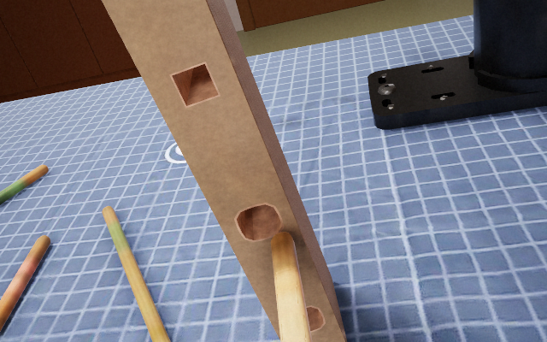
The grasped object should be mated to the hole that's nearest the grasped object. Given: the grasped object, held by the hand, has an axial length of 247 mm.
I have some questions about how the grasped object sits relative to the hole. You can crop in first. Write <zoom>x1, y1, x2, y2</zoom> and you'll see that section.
<zoom>200, 160, 360, 320</zoom>
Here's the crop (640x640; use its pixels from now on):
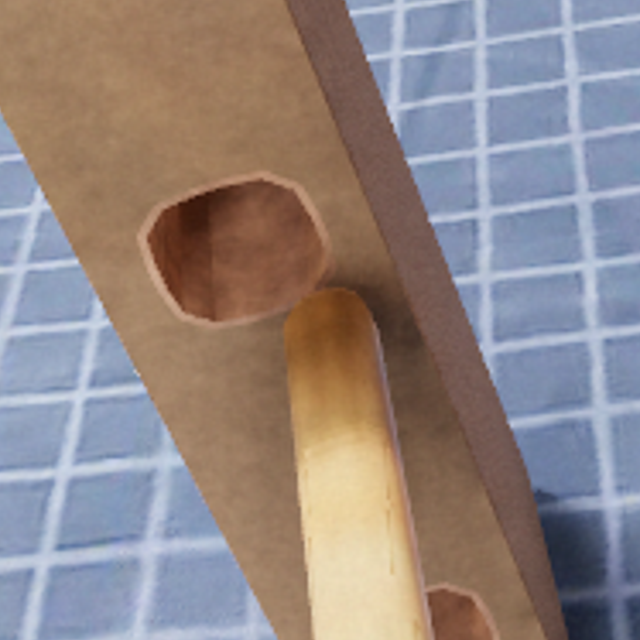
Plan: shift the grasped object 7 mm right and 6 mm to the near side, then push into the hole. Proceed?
Not yet. That move goes the wrong way. Swing the grasped object's back end 9° to the far side, pivoting on its leading end. Shift the grasped object 7 mm left and 6 mm to the near side. Then push it straight in.
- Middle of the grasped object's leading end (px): (329, 316)
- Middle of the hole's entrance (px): (237, 252)
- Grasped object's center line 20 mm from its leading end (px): (350, 469)
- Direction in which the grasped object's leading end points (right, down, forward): [-0.06, -0.40, 0.91]
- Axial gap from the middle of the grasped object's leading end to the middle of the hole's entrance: 2 mm
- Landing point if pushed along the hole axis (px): (327, 300)
